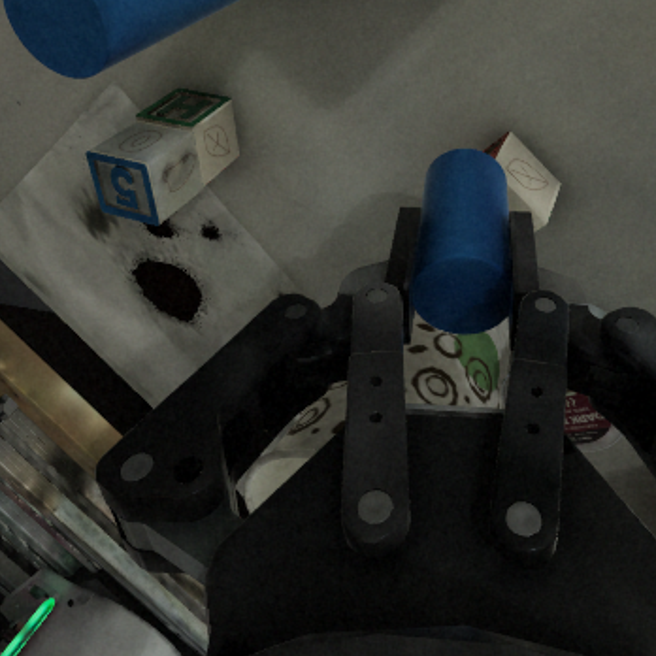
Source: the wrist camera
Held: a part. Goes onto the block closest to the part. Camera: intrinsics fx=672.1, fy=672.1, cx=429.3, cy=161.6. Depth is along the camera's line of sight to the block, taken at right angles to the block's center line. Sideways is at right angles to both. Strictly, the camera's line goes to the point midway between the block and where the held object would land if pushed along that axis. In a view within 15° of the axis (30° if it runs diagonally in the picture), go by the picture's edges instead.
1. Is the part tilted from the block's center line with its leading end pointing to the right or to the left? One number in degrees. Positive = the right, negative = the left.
-15
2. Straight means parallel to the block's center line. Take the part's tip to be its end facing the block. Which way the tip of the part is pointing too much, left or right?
It points too much to the left.
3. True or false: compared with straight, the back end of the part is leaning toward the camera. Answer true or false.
true
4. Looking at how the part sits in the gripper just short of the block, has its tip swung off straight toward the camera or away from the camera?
Its tip has swung 6° away from the camera.
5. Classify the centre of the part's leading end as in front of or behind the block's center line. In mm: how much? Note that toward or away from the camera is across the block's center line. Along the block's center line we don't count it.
In front, 13 mm
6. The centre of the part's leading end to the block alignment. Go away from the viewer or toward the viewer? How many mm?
Away, 13 mm
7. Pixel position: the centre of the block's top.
(490, 215)
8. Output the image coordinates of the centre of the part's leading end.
(465, 183)
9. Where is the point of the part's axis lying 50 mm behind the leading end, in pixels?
(462, 274)
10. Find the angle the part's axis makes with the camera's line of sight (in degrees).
32°
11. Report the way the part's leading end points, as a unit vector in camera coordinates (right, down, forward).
[0.06, -0.51, 0.86]
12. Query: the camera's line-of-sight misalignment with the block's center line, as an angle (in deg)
37°
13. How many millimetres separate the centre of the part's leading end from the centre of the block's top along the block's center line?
7 mm
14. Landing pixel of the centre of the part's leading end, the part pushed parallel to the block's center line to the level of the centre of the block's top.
(471, 173)
